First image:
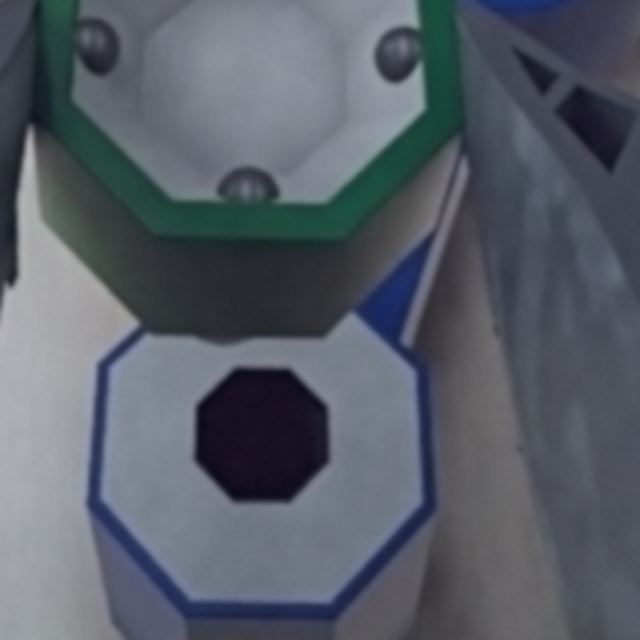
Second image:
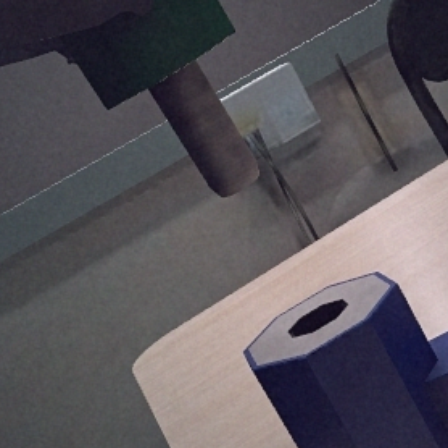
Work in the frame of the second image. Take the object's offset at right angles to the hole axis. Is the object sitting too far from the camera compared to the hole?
Yes
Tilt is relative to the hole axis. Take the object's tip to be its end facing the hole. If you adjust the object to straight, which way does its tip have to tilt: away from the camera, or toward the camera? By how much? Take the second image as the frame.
Toward the camera, 4 degrees
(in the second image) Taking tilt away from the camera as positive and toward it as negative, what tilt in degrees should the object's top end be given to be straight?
+4°
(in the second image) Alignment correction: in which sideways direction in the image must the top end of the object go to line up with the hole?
Right
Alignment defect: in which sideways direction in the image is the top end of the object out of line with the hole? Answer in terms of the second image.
Left
